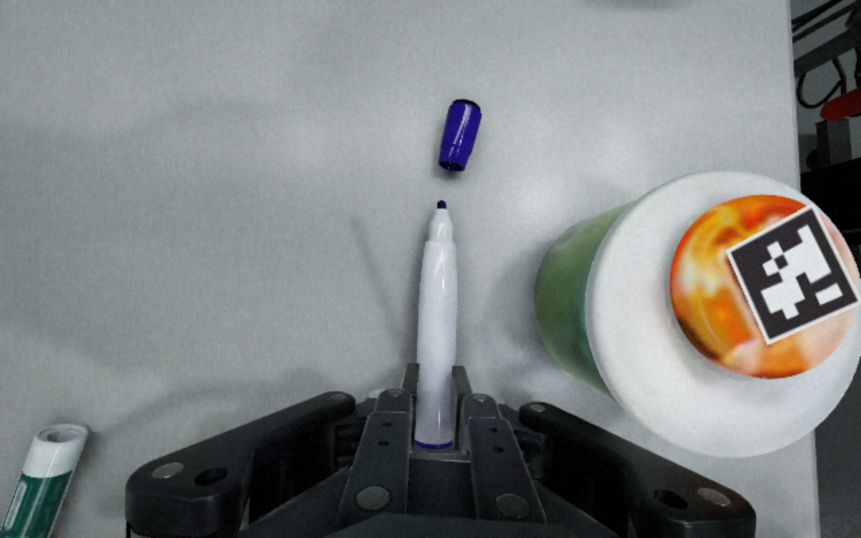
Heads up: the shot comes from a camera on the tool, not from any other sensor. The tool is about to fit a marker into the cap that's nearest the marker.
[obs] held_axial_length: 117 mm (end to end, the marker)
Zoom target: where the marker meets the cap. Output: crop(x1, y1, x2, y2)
crop(350, 120, 500, 270)
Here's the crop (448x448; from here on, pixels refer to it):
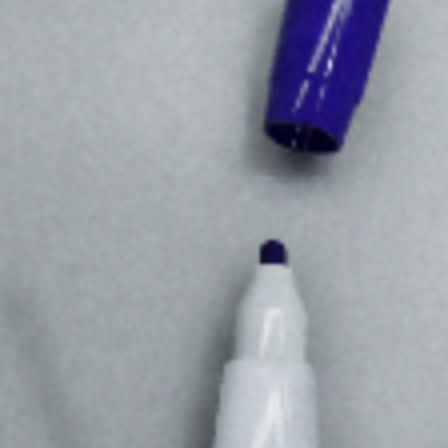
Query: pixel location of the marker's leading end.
(272, 241)
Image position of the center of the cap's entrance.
(302, 138)
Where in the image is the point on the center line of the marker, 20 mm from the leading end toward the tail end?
(268, 355)
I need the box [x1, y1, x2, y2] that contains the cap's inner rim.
[267, 122, 336, 153]
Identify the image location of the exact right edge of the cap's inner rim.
(336, 147)
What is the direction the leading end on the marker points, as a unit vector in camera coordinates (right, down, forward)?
[0.04, -0.99, 0.13]
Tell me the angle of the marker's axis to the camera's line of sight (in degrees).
71
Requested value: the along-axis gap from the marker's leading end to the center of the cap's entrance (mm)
19.5
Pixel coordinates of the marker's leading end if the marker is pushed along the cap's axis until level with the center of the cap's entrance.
(300, 133)
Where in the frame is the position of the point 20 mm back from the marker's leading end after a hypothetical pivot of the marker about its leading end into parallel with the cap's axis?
(244, 353)
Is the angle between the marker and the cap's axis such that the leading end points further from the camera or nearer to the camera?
further
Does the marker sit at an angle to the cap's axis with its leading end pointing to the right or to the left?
left
